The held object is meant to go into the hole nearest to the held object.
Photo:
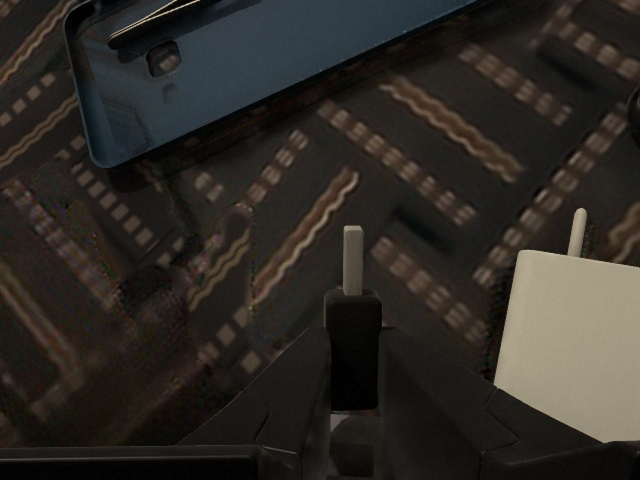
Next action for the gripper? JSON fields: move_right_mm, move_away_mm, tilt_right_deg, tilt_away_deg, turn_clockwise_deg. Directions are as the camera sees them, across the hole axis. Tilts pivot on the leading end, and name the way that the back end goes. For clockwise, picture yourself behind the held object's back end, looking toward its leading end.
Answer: {"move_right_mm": -2.4, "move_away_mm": -9.7, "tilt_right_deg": 0, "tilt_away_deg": 1, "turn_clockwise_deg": 8}

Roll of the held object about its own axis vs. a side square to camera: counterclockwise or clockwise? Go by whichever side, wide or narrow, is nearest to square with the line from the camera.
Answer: Counterclockwise
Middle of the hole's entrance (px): [337, 458]
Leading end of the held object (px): [350, 403]
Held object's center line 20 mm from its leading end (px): [352, 312]
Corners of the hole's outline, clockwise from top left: [303, 440], [374, 444], [375, 478], [297, 473]
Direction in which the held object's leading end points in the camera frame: [0.00, 0.97, 0.23]
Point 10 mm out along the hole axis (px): [338, 410]
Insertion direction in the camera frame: [-0.01, 0.98, 0.21]

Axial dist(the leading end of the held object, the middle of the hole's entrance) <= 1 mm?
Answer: No
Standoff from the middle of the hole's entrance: 6.2 mm
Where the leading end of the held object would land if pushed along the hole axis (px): [350, 430]
